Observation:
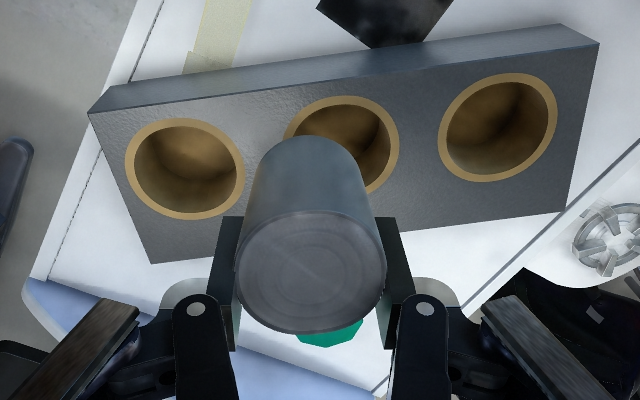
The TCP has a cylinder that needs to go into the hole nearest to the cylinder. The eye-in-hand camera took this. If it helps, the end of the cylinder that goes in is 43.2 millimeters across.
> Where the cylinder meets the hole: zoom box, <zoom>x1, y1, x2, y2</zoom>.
<zoom>140, 60, 480, 400</zoom>
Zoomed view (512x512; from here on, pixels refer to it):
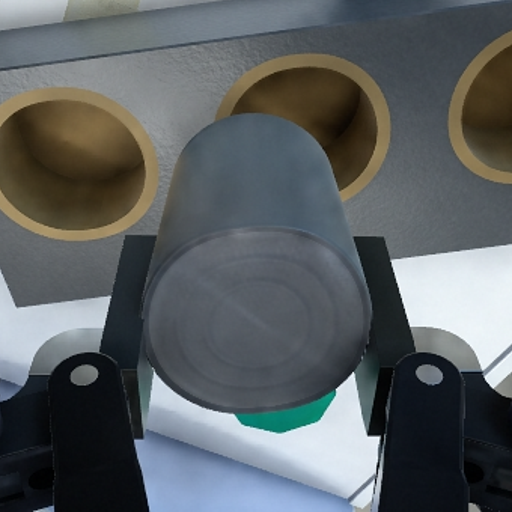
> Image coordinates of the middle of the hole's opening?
(301, 138)
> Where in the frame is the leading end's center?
(253, 189)
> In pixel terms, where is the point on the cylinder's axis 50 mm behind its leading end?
(255, 293)
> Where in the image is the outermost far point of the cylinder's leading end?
(263, 258)
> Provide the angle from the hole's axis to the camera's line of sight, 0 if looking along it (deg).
28°
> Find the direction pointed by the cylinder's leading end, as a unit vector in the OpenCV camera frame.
[-0.03, -0.45, 0.89]
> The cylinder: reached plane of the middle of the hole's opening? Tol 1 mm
no
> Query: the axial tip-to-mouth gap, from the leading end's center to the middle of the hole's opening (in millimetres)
22.7 mm
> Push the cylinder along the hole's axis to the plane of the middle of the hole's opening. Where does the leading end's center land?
(250, 148)
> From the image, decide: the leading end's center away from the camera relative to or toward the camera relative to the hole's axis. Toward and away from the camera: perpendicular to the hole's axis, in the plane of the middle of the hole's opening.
away
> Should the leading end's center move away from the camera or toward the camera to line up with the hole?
toward
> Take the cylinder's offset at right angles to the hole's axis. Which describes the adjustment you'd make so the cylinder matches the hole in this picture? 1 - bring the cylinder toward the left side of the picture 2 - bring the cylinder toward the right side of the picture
2
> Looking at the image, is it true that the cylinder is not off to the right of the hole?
Yes
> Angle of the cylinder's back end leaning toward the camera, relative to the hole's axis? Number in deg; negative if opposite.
7
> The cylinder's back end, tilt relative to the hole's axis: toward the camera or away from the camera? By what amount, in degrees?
toward, 7°
